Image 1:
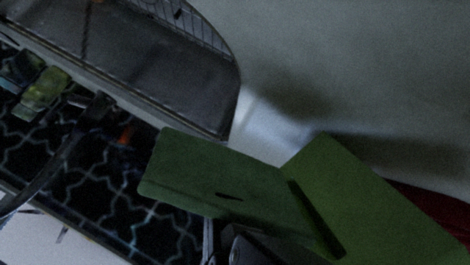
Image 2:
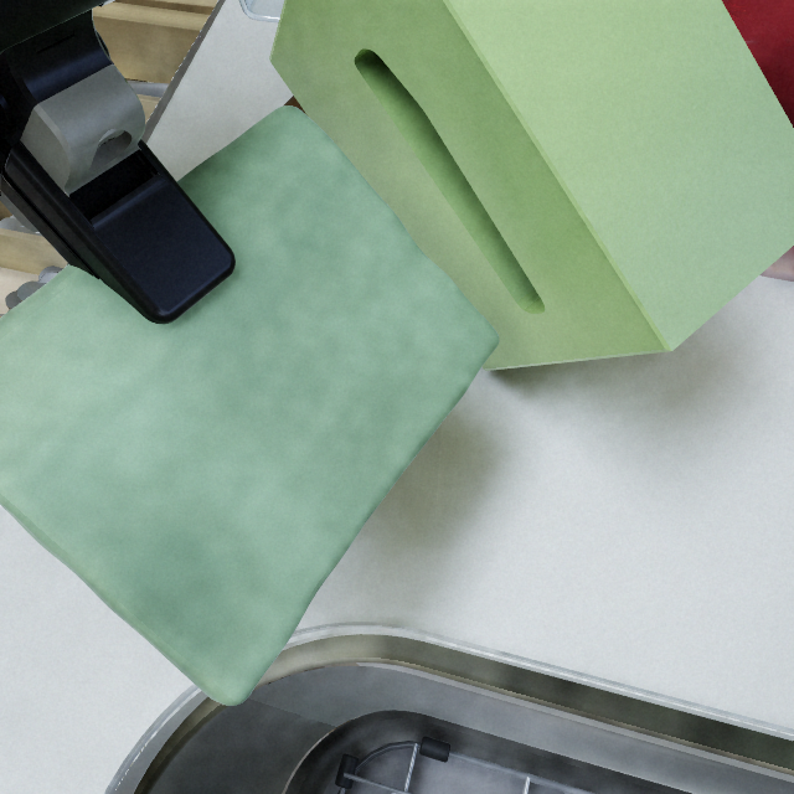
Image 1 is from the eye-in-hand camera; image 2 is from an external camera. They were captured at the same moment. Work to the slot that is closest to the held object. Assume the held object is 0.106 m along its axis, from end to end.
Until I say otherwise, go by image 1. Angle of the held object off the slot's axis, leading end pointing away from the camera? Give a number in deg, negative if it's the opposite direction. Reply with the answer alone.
-15

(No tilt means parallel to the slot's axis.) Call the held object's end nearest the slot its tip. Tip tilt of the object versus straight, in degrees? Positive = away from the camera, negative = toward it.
-15°

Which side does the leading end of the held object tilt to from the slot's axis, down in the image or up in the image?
Up

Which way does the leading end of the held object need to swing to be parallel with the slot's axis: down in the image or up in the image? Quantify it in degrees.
16° down
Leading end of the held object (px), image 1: (292, 203)
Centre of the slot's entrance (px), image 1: (305, 212)
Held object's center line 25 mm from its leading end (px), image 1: (263, 193)
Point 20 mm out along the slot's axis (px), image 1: (291, 202)
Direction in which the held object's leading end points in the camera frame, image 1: [0.89, 0.36, 0.26]
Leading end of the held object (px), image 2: (395, 224)
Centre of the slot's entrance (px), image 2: (453, 184)
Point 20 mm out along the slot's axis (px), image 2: (392, 228)
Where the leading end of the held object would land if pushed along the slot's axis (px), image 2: (452, 183)
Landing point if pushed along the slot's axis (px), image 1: (305, 212)
